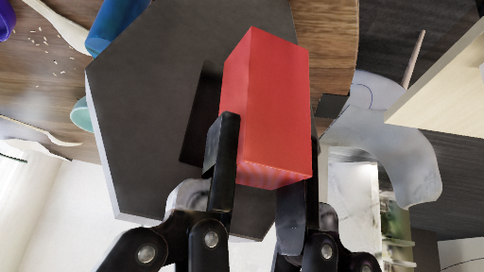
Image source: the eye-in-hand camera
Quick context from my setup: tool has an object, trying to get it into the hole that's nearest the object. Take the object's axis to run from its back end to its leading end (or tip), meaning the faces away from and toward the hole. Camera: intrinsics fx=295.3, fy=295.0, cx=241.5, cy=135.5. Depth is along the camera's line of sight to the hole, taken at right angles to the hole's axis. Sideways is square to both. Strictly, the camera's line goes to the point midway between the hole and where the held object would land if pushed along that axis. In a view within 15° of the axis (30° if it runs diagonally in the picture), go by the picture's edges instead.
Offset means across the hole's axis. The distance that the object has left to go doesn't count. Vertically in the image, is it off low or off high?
Low

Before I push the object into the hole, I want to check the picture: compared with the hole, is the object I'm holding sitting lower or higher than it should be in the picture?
lower

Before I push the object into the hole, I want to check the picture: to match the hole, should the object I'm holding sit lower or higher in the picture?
higher

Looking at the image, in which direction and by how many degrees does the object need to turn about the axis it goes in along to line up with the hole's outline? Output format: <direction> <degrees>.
clockwise 5

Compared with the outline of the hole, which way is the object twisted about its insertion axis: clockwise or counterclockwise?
It's twisted counterclockwise.

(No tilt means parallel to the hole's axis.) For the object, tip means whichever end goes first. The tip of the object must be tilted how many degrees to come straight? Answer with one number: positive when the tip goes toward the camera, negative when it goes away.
-2°
